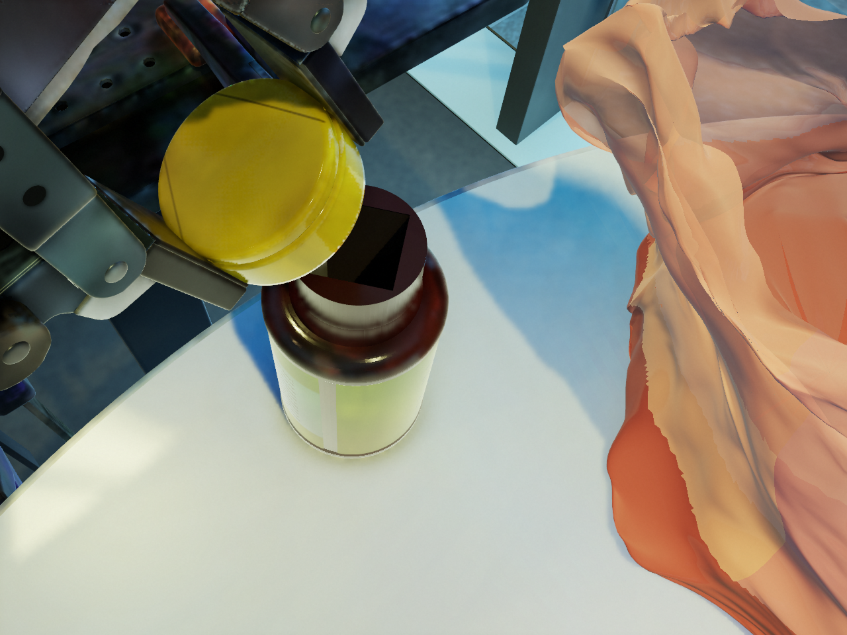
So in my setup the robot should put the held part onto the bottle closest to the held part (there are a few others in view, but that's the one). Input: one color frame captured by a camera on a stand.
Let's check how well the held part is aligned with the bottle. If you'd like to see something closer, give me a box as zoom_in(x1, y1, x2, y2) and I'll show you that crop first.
zoom_in(30, 10, 540, 520)
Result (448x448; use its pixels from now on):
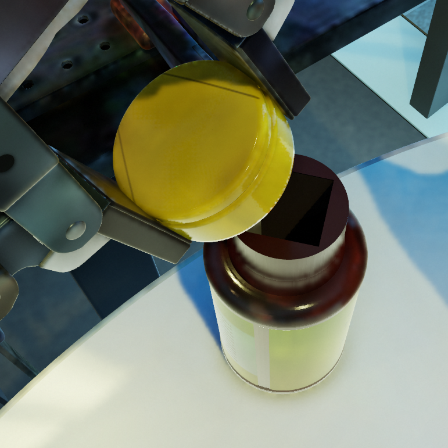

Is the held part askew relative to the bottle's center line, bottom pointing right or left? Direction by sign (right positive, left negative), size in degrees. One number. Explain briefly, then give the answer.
Bottom at (219, 164)
10 mm back along its center line: (198, 147)
If it were straight, that would be at (216, 140)
The difference has a component of 18.4 px left
At about 4.37 px/mm, that's 18.4 / 4.37 = 4.2 mm
Its upper end leans asin(4.2 / 10) = 25° that way, so its bottom points right
Final answer: +25

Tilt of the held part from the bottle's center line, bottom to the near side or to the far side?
far side

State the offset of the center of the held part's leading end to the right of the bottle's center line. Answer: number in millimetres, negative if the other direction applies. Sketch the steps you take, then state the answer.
Bottom at (219, 164), bottle at (288, 204)
Gap along the axis ≈ 15.3 mm
Pushed straight on, it lands at (223, 197)
Its miss has a component of 64.4 px left
Scale that way ≈ 3.78 px/mm
Offset = 64.4 / 3.78 = 17.0 mm
Final answer: -17.0

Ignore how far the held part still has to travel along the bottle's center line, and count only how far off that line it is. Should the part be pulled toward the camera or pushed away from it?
pulled

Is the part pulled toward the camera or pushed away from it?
pushed

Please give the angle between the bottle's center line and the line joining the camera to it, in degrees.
30 degrees
